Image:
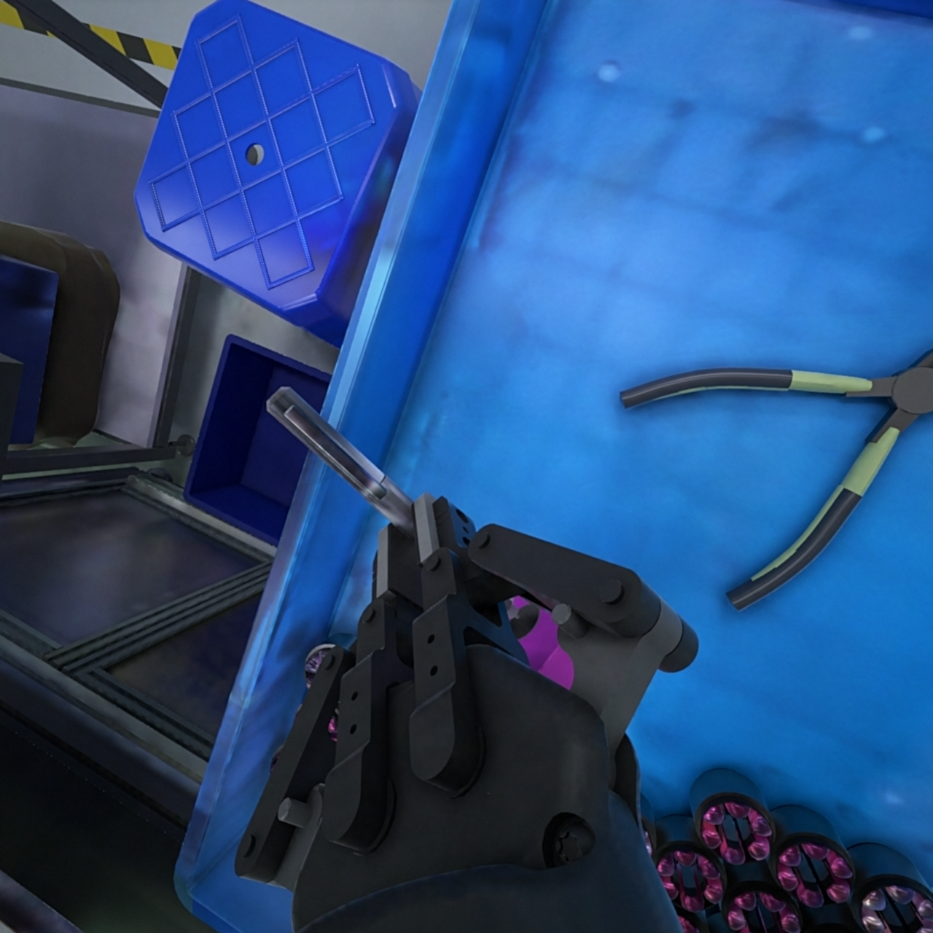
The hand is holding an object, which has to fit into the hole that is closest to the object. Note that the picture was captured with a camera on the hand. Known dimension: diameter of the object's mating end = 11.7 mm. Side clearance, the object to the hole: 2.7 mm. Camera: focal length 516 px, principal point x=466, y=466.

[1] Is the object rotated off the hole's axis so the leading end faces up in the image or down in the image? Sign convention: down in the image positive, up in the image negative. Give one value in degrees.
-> -1
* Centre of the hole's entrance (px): x=522, y=621
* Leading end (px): x=518, y=617
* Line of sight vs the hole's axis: 57°
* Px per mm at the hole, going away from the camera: 1.3
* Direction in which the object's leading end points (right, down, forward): [0.68, 0.67, 0.30]
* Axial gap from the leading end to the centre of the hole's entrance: 4 mm
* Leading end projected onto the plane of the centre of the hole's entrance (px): x=524, y=623
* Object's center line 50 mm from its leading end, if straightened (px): x=435, y=540
